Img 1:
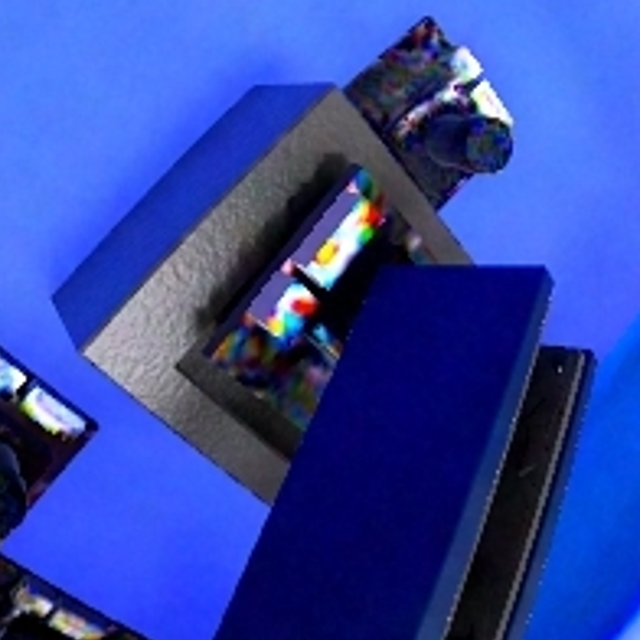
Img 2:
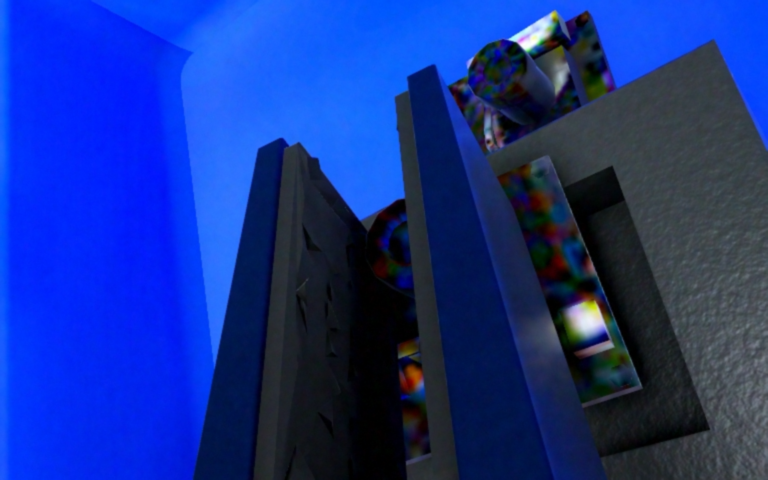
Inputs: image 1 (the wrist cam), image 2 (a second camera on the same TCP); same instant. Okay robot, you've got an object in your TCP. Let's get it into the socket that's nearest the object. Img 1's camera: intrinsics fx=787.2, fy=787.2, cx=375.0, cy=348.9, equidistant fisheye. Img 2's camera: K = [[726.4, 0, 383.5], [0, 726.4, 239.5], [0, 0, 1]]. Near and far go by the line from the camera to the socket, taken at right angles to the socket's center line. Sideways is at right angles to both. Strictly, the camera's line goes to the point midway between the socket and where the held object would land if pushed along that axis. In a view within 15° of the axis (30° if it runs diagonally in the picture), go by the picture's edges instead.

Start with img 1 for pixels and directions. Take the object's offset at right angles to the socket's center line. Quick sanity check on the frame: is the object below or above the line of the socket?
Above

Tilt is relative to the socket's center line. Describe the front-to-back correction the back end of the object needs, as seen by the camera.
Leaning toward the camera

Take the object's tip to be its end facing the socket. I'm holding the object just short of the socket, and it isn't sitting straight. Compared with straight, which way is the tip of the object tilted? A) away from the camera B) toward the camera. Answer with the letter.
B

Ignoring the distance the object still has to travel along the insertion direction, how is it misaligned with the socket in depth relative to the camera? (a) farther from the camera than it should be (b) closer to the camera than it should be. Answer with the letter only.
b

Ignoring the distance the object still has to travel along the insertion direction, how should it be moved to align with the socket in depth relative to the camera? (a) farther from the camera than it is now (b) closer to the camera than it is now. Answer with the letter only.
a

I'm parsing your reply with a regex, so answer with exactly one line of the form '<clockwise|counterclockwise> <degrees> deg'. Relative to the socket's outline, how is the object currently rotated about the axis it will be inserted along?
counterclockwise 3 deg

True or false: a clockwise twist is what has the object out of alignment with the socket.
False
